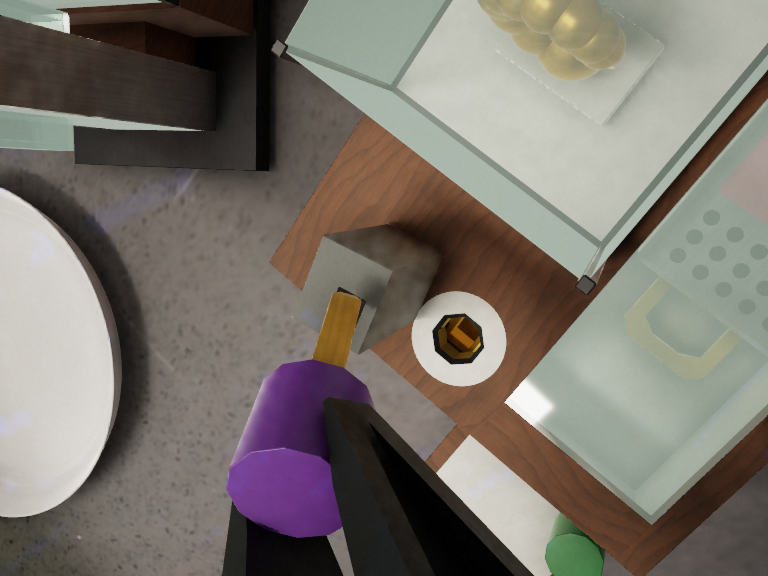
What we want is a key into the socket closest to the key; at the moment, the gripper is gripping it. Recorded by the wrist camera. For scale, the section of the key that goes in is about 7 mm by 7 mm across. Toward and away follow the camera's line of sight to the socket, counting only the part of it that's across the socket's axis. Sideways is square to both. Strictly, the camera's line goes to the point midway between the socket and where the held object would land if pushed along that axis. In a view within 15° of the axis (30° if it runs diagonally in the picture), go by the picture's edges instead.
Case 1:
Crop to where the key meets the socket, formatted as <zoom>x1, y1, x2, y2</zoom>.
<zoom>240, 230, 400, 390</zoom>
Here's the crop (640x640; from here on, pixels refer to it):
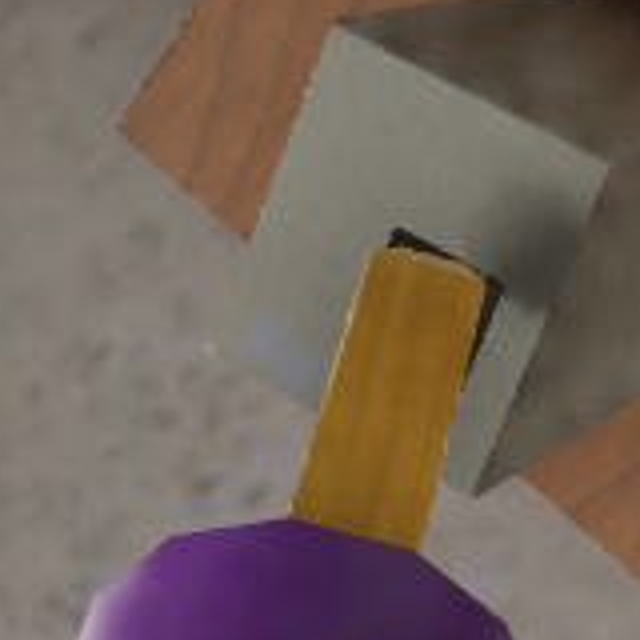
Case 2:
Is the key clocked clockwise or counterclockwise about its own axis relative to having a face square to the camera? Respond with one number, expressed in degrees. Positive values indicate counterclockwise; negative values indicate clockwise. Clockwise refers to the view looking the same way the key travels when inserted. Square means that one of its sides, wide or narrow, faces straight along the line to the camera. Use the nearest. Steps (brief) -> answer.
Across its leading end, its midline runs from (377,271) to (471,296)
Square to the camera, that would run from (377,270) to (471,296)
So it's rolled about 1° counterclockwise
Final answer: 1
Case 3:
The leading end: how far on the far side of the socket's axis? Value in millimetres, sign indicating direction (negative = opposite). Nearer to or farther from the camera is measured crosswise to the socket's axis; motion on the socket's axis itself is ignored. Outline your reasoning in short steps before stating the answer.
Leading end at (424,283), socket at (427,311)
Gap along the axis ≈ 8.0 mm
Pushed straight in, it lands at (476,262)
Its miss has a component of 64.2 px to the near side
Scale that way ≈ 14.63 px/mm
Offset = 64.2 / 14.63 = 4.4 mm
Final answer: -4.4
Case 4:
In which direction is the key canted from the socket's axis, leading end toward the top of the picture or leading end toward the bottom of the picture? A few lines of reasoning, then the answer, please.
Leading end at (424,283)
30 mm back along its center line: (328,626)
If it were straight, that would be at (178,384)
The difference has a component of 284.5 px toward the bottom of the picture
At about 20.32 px/mm, that's 284.5 / 20.32 = 14.0 mm
Its back end leans asin(14.0 / 30) = 28° that way, so its leading end points toward the top of the picture
Final answer: Up
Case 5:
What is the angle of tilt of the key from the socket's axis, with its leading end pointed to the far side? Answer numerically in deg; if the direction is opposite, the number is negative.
1
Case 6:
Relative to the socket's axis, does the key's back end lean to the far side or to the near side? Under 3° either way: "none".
none
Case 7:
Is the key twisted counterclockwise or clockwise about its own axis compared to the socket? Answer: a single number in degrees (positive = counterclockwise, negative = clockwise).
4
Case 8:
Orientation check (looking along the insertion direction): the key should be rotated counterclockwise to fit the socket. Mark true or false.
False
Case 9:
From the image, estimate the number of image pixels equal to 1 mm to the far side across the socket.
14.5
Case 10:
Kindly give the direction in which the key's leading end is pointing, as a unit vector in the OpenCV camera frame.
[0.11, -0.55, 0.83]
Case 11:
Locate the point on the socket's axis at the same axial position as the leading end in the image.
(373,334)
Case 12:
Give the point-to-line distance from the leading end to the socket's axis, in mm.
4.7 mm
